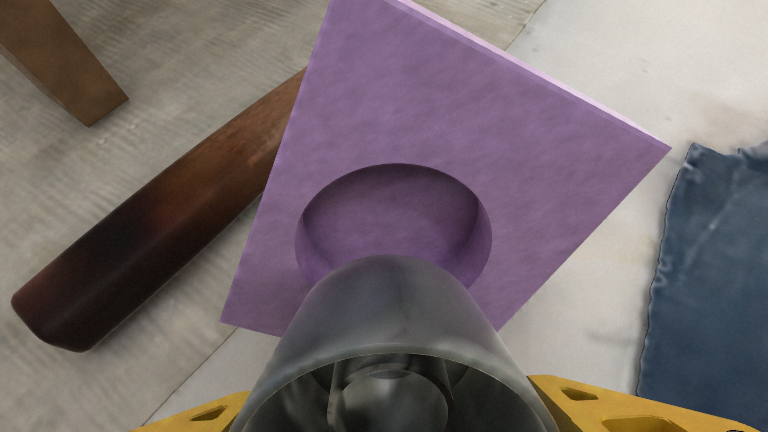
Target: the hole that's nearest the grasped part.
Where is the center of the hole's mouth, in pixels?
[393, 251]
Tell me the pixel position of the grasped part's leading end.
[388, 337]
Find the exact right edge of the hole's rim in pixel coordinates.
[491, 244]
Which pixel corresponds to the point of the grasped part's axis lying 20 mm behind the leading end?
[390, 390]
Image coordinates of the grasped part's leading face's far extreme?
[393, 410]
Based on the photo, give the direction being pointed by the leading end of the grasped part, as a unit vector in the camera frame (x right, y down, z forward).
[-0.01, -0.31, 0.95]
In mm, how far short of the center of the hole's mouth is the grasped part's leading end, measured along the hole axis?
19 mm
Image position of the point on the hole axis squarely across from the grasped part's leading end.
[397, 298]
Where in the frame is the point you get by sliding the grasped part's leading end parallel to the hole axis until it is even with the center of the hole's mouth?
[385, 288]
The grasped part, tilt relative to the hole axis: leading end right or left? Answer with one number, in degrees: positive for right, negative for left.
0
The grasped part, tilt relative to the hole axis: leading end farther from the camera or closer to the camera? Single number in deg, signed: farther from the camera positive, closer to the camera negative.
+16
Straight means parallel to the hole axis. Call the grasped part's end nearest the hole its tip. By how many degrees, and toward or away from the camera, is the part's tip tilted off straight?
16 degrees, away from the camera.
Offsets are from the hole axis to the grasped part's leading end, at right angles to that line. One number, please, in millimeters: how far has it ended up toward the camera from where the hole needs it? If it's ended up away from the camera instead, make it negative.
-15 mm
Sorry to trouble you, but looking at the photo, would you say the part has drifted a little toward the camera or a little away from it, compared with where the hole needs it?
away
